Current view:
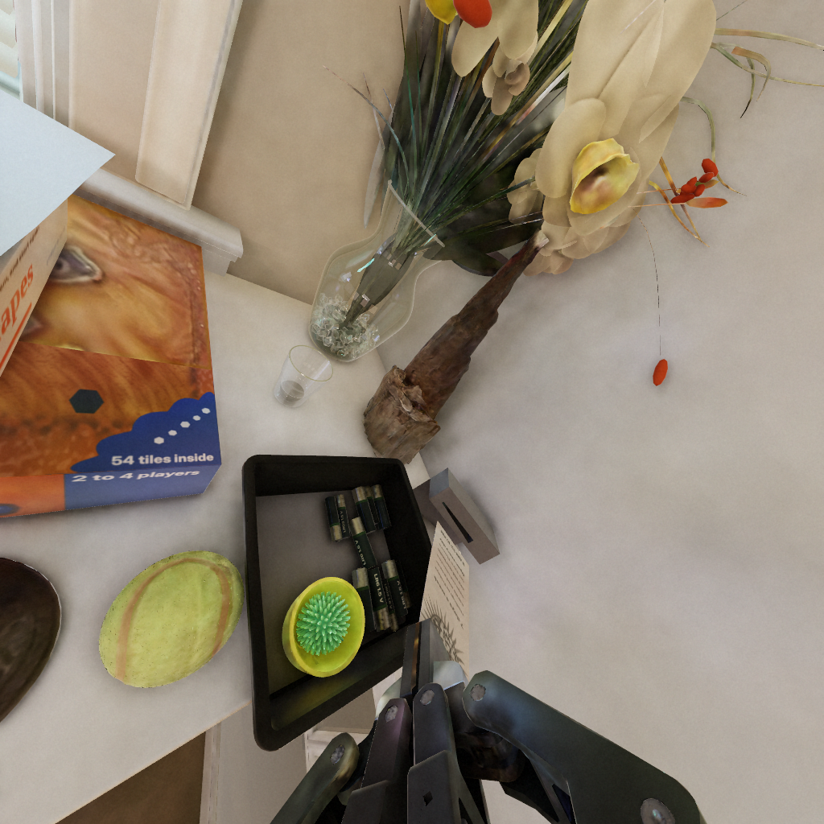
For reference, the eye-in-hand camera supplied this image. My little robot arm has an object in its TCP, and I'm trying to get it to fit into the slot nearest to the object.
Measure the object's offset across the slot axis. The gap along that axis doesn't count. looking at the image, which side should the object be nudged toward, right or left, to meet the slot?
right

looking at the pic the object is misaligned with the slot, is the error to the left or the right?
to the left

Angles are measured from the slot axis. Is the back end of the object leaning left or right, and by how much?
Left, 3°

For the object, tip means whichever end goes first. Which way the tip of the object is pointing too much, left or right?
It points too much to the right.

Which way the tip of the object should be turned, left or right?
It should be turned to the left.

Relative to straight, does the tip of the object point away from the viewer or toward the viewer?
away
